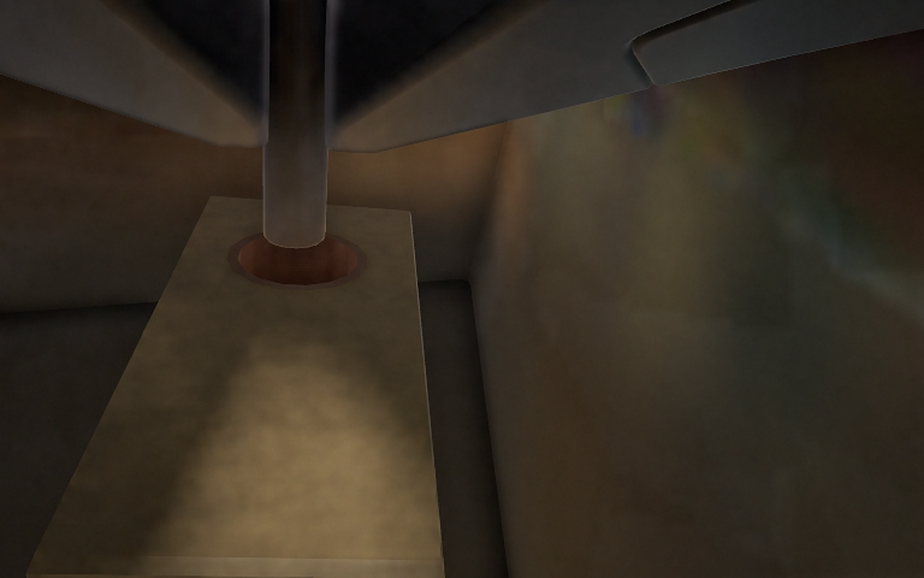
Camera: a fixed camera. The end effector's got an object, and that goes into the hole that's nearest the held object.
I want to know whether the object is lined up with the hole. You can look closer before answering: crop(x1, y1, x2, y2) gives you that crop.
crop(0, 0, 510, 510)
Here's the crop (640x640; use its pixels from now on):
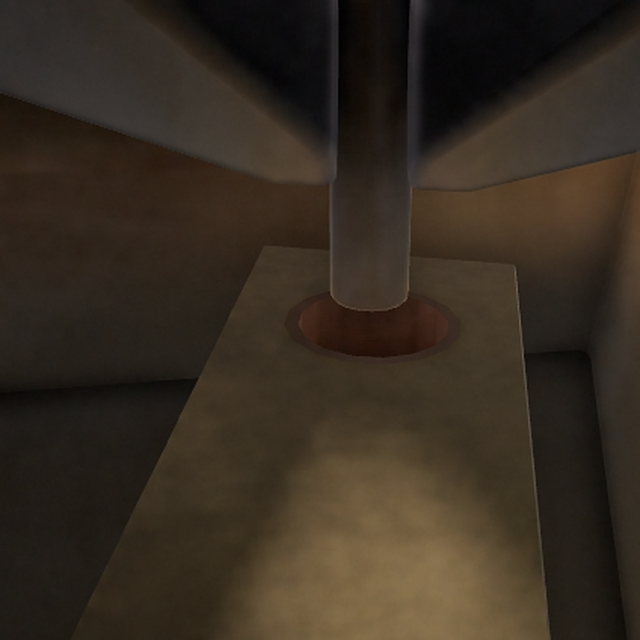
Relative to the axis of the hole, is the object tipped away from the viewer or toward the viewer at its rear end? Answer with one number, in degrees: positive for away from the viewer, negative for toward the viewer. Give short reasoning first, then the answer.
If it were straight, the object would be seen about 65° from end-on
It's seen about 69° from end-on
Its rear end leans 69 - 65 = 4° away from the viewer, so its leading end points toward the viewer
Final answer: +4
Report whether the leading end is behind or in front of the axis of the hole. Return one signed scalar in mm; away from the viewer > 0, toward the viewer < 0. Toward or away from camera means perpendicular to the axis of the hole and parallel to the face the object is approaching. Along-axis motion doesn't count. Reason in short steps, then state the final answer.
Leading end at (369, 299), hole at (374, 322)
Gap along the axis ≈ 2.1 mm
Pushed straight in, it lands at (368, 326)
Its miss has a component of 3.4 px toward the viewer
Scale that way ≈ 5.99 px/mm
Offset = 3.4 / 5.99 = 0.6 mm
Final answer: -0.6
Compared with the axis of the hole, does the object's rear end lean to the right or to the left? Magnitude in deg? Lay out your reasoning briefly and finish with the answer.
Leading end at (369, 299)
20 mm back along its center line: (373, 11)
If it were straight, that would be at (376, 15)
The difference has a component of 3.2 px to the left
At about 15.95 px/mm, that's 3.2 / 15.95 = 0.2 mm
Its rear end leans asin(0.2 / 20) = 1° that way, so its leading end points to the right
Final answer: left, 1°
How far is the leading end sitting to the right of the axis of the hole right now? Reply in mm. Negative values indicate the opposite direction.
-0.4
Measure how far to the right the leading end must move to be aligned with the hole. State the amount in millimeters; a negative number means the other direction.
+0.4
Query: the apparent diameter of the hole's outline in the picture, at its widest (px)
150 px
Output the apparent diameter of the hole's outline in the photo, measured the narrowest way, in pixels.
65 px
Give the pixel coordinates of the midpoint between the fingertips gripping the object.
(383, 98)
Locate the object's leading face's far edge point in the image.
(370, 286)
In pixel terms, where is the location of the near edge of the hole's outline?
(373, 357)
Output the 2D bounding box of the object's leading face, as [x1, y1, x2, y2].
[330, 286, 407, 314]
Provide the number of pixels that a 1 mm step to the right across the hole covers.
13.7
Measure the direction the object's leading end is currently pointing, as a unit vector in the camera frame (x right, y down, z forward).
[-0.10, 0.91, 0.41]
